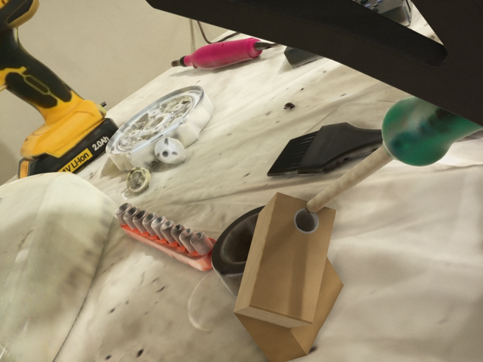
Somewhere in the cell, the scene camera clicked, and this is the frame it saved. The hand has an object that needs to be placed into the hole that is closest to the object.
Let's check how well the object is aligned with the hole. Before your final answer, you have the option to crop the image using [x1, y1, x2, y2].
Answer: [270, 170, 370, 270]
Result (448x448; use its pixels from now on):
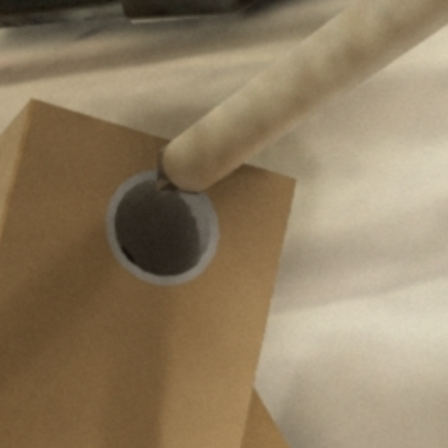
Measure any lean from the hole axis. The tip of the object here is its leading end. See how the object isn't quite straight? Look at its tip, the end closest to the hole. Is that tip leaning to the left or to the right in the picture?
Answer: Left
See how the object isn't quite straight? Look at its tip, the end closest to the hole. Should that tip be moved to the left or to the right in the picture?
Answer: Right
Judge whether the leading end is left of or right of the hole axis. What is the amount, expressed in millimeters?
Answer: Left, 0.3 mm
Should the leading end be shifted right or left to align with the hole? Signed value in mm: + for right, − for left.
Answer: 0.3
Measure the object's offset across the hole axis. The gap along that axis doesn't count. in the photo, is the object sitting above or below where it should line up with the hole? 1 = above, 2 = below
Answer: 1
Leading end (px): [163, 183]
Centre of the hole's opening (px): [162, 227]
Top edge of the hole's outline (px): [161, 178]
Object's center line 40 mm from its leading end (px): [351, 49]
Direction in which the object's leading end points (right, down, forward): [-0.21, 0.28, 0.94]
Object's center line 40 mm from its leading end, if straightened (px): [324, 48]
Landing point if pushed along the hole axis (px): [157, 188]
